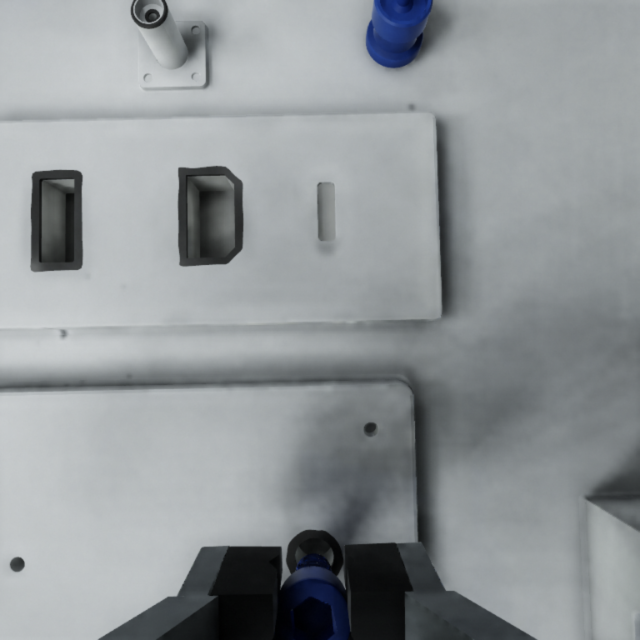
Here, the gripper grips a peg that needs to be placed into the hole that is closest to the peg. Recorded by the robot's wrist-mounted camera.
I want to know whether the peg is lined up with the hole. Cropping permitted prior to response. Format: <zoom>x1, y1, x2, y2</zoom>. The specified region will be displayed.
<zoom>240, 460, 420, 640</zoom>
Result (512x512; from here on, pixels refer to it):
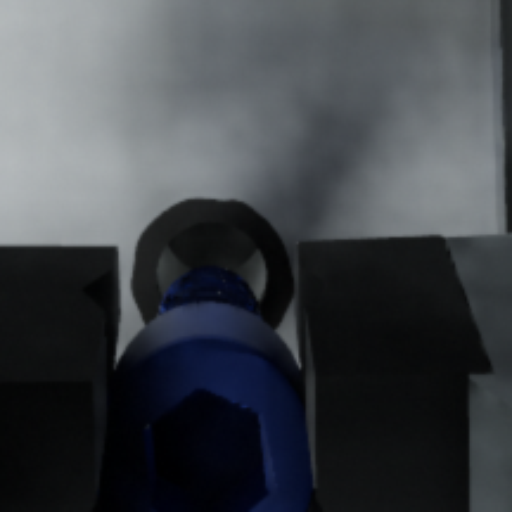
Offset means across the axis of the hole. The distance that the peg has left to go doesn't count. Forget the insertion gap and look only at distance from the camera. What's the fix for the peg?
Move it toward the camera.
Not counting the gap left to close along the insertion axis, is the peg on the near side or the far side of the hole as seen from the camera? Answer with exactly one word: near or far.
far
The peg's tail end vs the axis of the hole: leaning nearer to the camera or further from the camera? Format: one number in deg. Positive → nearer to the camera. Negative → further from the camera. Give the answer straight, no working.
13
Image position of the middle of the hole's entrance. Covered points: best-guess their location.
(211, 278)
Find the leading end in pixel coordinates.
(209, 321)
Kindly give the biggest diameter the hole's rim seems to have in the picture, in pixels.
113
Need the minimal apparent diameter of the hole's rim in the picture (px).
109
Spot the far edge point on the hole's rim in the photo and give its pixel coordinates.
(209, 335)
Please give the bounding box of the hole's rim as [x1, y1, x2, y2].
[156, 222, 266, 334]
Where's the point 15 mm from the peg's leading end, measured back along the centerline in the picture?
(207, 384)
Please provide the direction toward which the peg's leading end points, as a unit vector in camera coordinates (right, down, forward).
[-0.01, 0.27, 0.96]
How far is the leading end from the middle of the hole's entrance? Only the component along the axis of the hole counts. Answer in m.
0.0018 m
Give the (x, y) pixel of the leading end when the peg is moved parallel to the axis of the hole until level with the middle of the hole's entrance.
(209, 309)
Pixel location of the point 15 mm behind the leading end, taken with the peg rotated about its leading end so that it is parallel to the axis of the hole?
(205, 440)
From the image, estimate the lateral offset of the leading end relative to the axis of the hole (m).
0.0025
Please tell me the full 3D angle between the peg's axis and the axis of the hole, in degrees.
13
